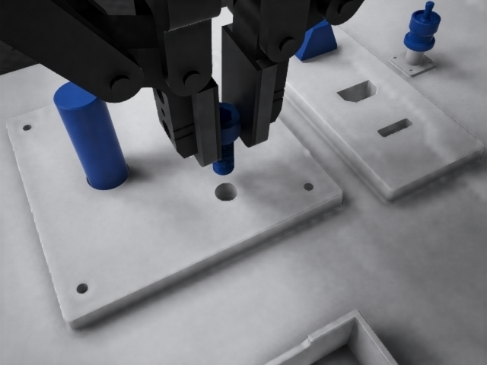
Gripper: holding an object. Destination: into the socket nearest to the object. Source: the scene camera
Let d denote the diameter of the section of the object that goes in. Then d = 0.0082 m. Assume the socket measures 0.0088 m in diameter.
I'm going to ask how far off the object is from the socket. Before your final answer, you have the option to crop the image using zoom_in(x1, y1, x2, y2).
zoom_in(150, 120, 280, 250)
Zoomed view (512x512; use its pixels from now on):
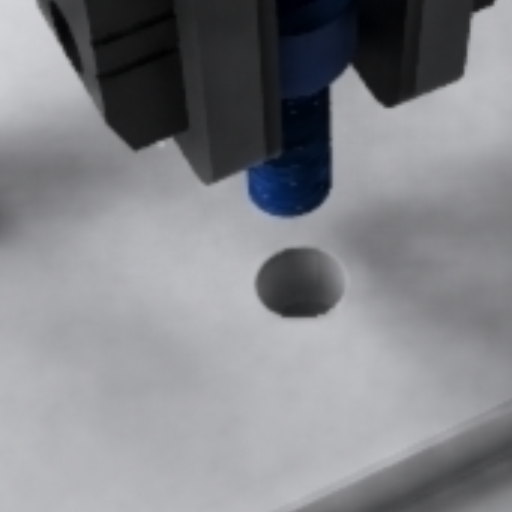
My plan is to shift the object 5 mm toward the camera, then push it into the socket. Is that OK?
No. Tilt the object's upper end 4 degrees away from the camera, pivoting on its leading end. Then make that move, and slide it straight in.
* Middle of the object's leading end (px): (289, 184)
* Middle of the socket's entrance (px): (301, 281)
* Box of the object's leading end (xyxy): [247, 151, 331, 218]
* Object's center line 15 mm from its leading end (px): (285, 83)
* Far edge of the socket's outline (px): (298, 247)
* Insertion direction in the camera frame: [0.03, 0.64, 0.77]
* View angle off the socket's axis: 39 degrees
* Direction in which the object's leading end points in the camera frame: [-0.01, 0.59, 0.81]
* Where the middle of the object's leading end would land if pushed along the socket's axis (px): (294, 241)
